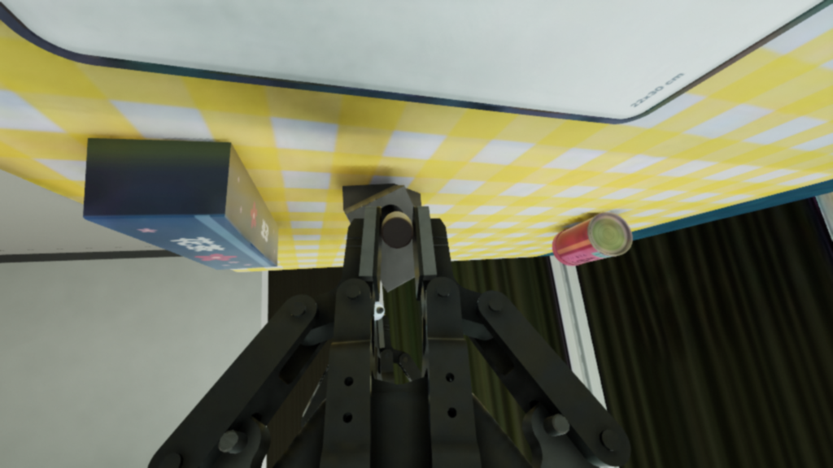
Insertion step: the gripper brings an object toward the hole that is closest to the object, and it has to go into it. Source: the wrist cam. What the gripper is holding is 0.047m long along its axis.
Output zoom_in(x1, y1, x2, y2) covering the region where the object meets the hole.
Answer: zoom_in(340, 150, 440, 250)
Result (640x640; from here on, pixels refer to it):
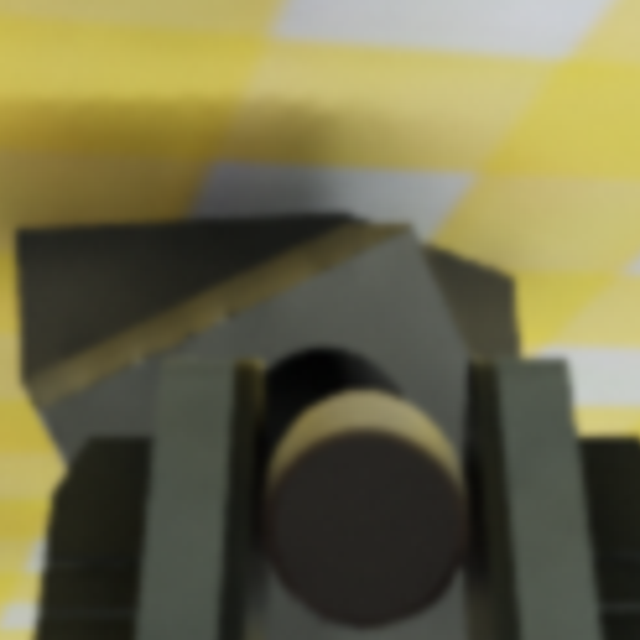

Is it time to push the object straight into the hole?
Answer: No. Tilt the object's tail end 12° right and 4° toward the bottom of the picture, pivoting on its leading end. Shift the object 2.2 mm toward the top of the picture. Then slide it straight in.
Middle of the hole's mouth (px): (325, 434)
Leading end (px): (363, 478)
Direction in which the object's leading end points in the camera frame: [-0.06, -0.09, 0.99]
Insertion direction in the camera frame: [-0.27, -0.15, 0.95]
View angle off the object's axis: 4°
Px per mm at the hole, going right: 10.3
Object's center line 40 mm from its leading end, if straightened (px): (486, 549)
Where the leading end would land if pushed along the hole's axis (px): (325, 457)
